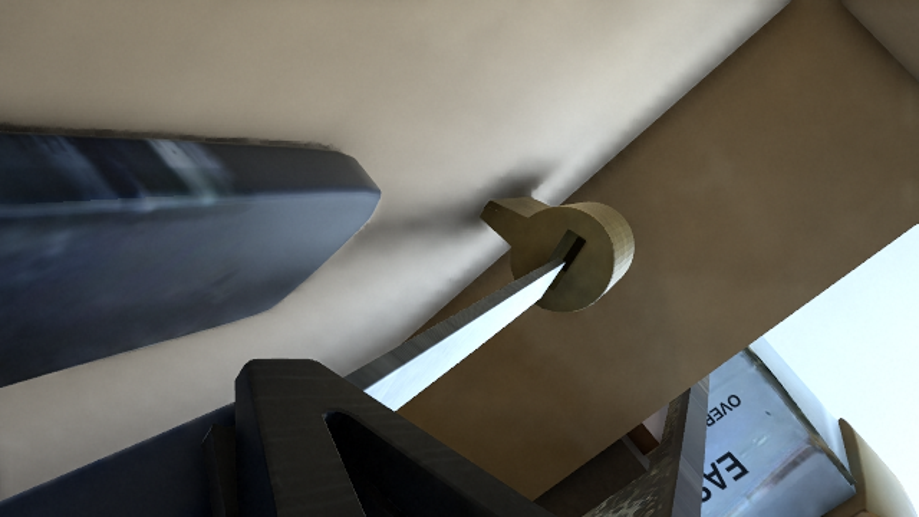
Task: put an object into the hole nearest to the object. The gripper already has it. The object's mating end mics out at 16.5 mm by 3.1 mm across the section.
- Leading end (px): (549, 278)
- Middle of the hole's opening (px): (560, 260)
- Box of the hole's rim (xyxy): [535, 228, 586, 291]
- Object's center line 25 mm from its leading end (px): (532, 289)
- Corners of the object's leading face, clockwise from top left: (558, 257), (565, 262), (540, 298), (533, 293)
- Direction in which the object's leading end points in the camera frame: [0.33, -0.12, 0.94]
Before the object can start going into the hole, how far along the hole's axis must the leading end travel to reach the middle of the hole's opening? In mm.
Unclear from nearly end-on: about 0 to 15 mm. A look from the side would help.
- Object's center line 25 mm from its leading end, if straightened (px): (531, 288)
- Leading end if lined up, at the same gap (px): (558, 261)
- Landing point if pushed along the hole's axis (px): (551, 276)
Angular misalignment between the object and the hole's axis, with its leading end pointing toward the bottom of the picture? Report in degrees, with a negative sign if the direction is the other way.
-1
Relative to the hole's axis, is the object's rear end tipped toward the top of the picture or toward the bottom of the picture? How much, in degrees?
1 degree down
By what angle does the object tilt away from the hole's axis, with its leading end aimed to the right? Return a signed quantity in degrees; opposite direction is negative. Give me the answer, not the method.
0
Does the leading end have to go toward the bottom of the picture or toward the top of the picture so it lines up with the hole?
Up
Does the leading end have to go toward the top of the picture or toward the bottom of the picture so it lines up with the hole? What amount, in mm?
5.8 mm up
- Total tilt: 1 degree
